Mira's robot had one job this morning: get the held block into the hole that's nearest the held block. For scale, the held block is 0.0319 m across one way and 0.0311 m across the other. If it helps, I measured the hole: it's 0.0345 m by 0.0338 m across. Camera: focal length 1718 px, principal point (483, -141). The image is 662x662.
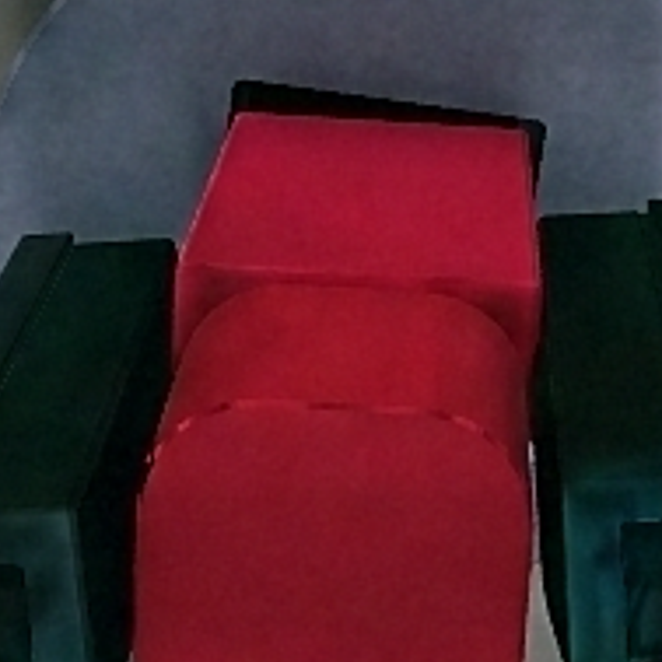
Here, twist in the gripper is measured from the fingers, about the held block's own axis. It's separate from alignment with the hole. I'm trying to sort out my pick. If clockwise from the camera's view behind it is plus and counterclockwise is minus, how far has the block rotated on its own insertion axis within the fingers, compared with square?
7°
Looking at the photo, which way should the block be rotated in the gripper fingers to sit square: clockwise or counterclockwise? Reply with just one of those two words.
counterclockwise
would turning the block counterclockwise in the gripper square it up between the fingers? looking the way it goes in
yes
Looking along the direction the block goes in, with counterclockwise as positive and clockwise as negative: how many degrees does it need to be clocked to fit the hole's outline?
-5°
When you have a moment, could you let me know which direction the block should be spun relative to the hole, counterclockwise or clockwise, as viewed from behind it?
Clockwise
